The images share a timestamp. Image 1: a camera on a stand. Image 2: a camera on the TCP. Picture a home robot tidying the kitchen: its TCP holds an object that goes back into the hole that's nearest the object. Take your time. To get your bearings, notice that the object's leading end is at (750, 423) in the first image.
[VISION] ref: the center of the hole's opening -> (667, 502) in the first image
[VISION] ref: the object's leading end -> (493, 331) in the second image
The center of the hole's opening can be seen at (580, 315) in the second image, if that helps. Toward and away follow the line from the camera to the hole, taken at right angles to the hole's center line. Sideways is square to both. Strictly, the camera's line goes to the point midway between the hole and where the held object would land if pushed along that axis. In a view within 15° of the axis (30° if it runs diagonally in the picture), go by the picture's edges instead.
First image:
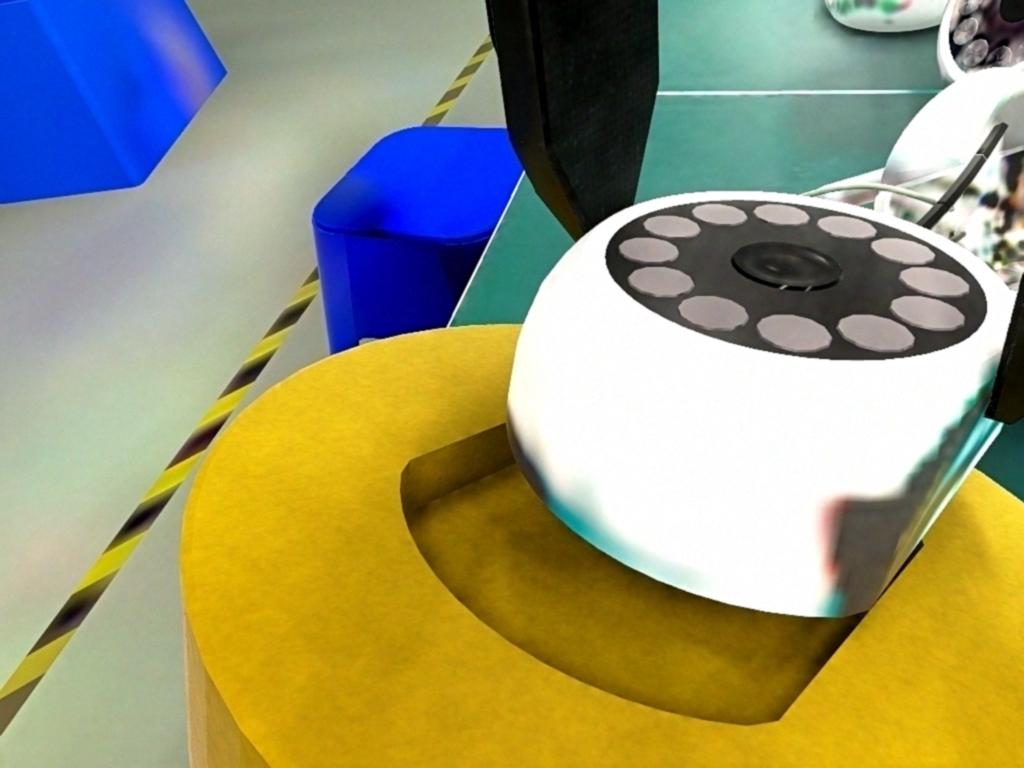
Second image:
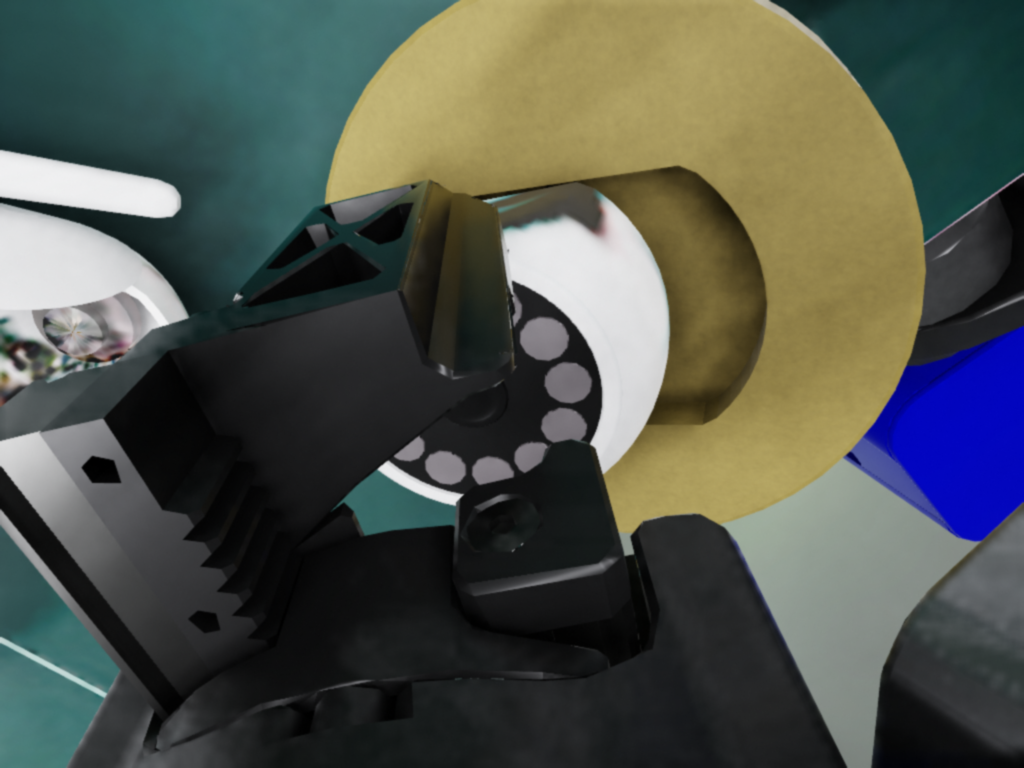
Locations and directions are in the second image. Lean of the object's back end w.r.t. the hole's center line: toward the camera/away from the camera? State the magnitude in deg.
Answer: 7° toward
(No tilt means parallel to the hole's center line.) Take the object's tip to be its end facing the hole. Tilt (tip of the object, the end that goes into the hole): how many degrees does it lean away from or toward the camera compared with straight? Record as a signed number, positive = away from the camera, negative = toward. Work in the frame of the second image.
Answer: 7°
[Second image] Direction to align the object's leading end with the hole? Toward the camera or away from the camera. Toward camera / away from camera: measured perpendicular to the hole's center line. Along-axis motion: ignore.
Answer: Toward
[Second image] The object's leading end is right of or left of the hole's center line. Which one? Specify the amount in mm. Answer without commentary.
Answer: 15 mm left
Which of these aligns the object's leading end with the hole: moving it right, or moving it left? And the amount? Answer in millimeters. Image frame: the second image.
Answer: 15 mm right
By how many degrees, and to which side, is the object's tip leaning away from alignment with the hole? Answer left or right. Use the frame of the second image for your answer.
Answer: 8 degrees, left
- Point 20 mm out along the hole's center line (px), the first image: (700, 390)
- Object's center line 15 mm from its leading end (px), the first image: (767, 346)
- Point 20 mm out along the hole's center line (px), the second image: (558, 356)
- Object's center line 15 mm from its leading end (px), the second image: (481, 361)
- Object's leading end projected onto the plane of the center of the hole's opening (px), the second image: (506, 314)
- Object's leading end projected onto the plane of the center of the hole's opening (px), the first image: (735, 469)
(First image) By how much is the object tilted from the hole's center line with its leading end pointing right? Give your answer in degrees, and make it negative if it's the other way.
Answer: 5
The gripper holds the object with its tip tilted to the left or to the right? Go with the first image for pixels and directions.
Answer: The tip is tilted to the right.
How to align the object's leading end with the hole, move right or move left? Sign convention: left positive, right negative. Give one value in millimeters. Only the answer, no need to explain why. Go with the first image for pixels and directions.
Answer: 9
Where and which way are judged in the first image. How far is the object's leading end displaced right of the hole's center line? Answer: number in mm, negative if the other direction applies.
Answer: 9
